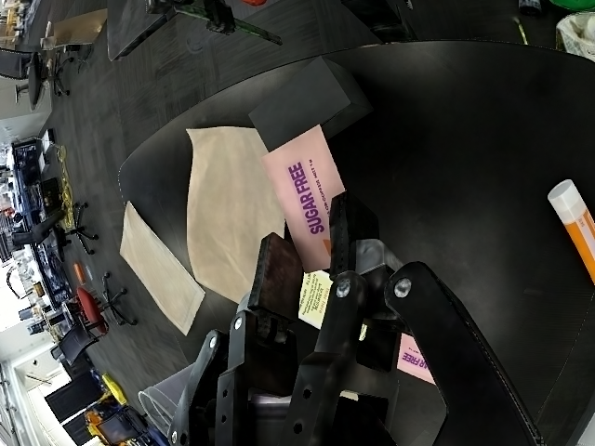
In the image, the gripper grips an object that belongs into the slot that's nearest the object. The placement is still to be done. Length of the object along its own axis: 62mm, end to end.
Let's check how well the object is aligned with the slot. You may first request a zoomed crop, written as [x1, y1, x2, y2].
[160, 40, 380, 260]
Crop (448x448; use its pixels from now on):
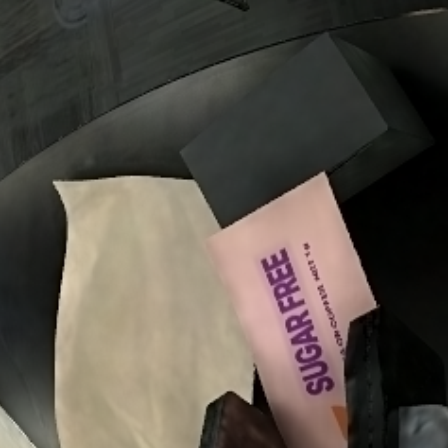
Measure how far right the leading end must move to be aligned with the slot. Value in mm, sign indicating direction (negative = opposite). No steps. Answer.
12.3
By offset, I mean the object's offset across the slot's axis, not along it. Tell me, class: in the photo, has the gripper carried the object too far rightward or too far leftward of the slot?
It has carried it too far leftward.
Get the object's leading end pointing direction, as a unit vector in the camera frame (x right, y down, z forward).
[-0.35, -0.94, 0.02]
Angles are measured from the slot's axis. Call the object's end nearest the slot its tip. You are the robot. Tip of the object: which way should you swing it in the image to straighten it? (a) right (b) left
b
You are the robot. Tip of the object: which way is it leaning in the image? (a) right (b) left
a
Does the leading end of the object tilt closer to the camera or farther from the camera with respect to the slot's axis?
farther
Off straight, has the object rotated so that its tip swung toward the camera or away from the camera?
Away from the camera
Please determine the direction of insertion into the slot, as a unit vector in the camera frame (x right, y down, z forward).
[-0.47, -0.88, 0.00]
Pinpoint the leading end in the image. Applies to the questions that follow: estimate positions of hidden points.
(261, 206)
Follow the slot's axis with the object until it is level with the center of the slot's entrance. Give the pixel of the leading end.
(252, 189)
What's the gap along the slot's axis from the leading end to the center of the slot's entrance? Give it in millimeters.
4.5 mm
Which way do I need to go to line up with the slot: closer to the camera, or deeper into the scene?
Deeper into the scene.
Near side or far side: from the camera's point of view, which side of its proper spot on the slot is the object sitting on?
Near side
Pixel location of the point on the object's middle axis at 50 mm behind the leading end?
(341, 415)
